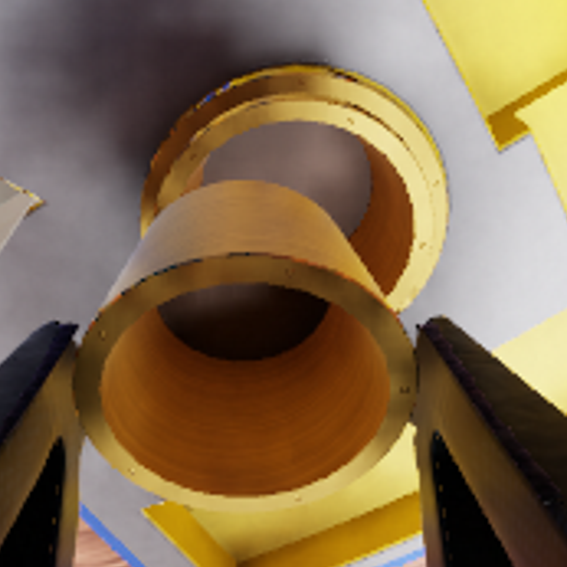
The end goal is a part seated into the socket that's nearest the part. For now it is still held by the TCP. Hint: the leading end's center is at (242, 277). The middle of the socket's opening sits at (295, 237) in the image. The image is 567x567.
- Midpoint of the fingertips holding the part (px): (245, 358)
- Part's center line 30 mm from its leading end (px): (245, 402)
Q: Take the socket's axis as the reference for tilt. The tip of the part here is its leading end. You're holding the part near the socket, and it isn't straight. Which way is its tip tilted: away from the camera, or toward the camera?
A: toward
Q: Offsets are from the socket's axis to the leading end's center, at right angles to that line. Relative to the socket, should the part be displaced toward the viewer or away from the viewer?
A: Away from the viewer
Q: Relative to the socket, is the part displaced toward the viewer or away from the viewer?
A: Toward the viewer
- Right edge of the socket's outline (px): (415, 226)
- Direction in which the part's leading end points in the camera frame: [0.02, -0.35, 0.94]
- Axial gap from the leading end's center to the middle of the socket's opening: 15.1 mm
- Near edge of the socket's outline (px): (286, 120)
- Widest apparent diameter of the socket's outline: 241 px
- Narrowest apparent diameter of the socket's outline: 216 px
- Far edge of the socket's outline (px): (301, 339)
